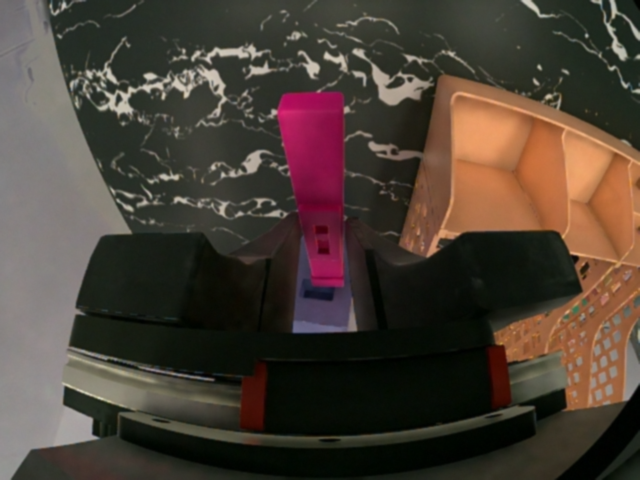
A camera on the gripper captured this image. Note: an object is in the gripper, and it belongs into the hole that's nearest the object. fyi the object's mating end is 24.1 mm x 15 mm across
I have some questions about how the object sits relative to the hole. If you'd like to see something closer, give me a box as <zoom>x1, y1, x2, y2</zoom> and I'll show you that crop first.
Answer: <zoom>270, 160, 440, 330</zoom>
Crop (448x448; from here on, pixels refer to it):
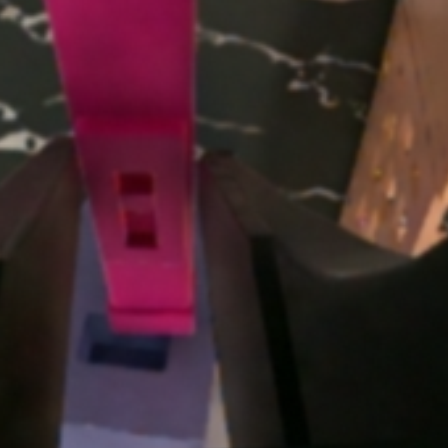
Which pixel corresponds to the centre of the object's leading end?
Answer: (153, 311)
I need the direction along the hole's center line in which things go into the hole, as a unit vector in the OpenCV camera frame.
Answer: [0.05, 0.68, 0.73]
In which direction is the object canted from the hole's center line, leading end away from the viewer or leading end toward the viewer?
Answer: Away
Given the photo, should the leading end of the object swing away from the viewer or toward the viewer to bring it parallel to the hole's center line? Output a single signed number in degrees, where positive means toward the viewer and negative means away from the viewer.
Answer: 13
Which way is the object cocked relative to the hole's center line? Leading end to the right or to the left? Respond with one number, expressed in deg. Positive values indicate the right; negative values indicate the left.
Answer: 1
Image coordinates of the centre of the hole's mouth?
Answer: (124, 341)
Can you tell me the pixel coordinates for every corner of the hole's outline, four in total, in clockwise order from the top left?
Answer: (87, 311), (173, 321), (165, 372), (74, 360)
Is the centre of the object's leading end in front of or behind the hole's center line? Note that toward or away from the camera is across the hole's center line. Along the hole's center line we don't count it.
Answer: Behind
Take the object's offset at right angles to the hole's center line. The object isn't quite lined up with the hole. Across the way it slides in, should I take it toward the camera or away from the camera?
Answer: toward
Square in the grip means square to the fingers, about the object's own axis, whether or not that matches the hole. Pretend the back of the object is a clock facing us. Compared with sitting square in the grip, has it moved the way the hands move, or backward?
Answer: It has moved the way the hands move, 4°.
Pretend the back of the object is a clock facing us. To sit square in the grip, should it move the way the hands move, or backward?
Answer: It should move backward, 4°.
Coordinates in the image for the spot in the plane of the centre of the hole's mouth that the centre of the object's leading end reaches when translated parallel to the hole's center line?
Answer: (154, 327)
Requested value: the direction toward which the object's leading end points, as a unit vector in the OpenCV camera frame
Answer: [0.06, 0.50, 0.87]
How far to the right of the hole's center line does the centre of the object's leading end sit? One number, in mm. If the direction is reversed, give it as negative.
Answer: 9
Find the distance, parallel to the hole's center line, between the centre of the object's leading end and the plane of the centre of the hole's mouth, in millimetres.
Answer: 9 mm
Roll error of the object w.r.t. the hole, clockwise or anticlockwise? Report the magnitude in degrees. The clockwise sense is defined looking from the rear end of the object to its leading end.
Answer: 6 degrees anticlockwise
